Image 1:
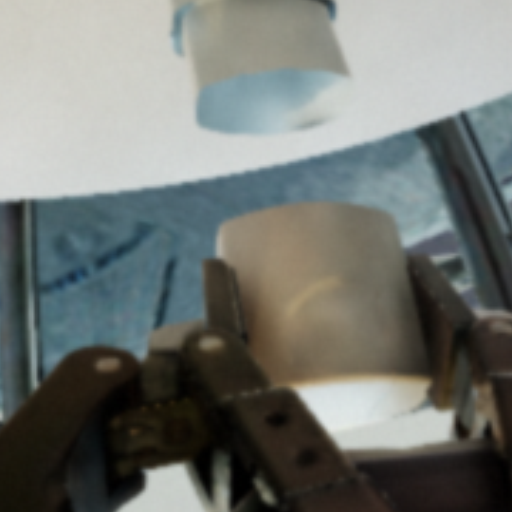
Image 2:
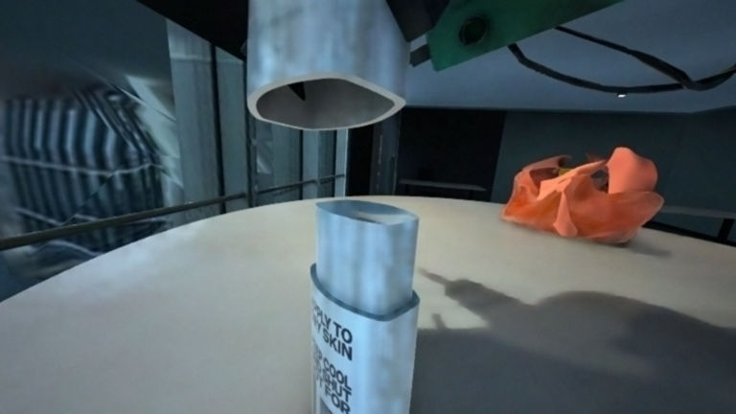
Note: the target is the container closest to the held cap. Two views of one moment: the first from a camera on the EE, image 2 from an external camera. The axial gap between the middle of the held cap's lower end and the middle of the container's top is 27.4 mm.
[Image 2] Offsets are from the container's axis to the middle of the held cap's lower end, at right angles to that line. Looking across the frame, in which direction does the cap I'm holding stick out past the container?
To the left.
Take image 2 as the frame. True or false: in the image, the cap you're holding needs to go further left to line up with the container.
False
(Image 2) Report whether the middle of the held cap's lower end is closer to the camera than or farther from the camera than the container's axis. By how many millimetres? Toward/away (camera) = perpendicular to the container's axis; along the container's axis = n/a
closer, 15.3 mm
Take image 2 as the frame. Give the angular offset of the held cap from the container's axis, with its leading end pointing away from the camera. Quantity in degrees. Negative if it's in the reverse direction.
-7
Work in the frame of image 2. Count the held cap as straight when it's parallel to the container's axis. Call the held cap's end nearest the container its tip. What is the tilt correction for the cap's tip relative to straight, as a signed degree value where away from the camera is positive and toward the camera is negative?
+7°
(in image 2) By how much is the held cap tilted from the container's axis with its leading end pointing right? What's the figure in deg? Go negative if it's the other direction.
-2
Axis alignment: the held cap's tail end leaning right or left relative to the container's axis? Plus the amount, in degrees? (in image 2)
right, 2°
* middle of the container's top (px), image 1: (275, 104)
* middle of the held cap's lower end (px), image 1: (305, 237)
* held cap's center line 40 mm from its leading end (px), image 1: (328, 385)
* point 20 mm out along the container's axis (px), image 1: (292, 170)
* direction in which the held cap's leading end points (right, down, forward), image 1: [-0.03, -0.79, 0.61]
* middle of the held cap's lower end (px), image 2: (318, 113)
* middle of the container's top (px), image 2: (362, 208)
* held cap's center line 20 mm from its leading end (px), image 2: (321, 28)
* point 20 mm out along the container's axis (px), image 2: (364, 148)
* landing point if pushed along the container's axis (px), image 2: (318, 219)
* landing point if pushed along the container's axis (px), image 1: (284, 149)
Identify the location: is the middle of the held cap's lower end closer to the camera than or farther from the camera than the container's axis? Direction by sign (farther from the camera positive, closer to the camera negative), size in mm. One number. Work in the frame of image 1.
20.2
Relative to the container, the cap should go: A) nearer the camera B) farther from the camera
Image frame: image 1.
A
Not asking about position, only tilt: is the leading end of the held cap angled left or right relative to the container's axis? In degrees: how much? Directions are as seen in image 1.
right, 3°
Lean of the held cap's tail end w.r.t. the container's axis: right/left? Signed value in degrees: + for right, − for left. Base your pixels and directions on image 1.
-3
